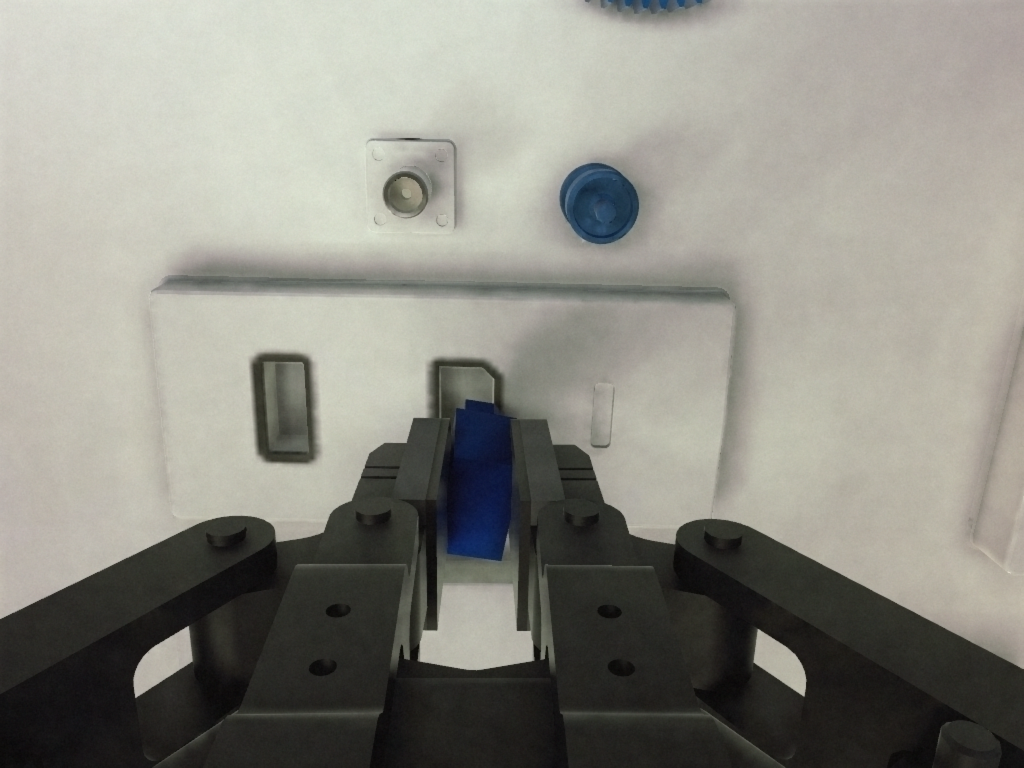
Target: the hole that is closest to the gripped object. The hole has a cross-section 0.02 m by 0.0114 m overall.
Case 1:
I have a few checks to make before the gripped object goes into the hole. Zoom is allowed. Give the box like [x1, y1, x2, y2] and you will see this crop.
[300, 300, 560, 560]
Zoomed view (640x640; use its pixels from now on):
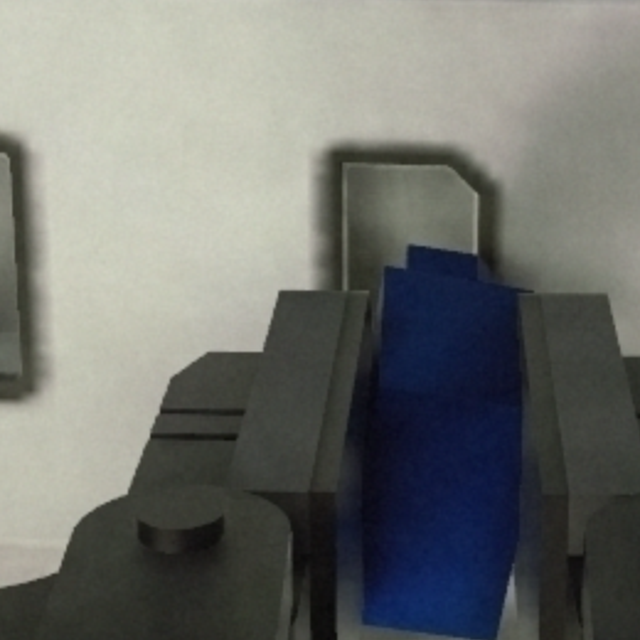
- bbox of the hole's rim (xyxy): [341, 163, 478, 387]
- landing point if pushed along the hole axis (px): (437, 322)
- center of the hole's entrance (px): (409, 278)
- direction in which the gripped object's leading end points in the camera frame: [-0.04, -0.46, 0.89]
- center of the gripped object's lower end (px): (437, 336)
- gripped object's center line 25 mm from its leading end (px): (438, 514)
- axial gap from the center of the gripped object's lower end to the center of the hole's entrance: 3 mm
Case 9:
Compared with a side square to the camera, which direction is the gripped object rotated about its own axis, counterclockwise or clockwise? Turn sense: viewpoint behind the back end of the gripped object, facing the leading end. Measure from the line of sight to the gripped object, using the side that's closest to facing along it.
clockwise
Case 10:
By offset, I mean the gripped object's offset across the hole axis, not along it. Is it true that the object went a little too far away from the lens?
Yes
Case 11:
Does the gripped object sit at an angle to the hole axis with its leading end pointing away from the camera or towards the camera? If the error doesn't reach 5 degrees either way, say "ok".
towards
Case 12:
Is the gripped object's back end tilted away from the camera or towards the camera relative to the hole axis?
away
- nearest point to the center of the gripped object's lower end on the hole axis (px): (409, 292)
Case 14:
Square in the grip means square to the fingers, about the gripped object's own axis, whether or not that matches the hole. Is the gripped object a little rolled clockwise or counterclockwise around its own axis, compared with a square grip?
clockwise
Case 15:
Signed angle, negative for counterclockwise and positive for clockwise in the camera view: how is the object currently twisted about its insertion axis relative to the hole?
9°
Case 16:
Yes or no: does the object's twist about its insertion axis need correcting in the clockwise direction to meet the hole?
No
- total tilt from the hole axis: 9 degrees
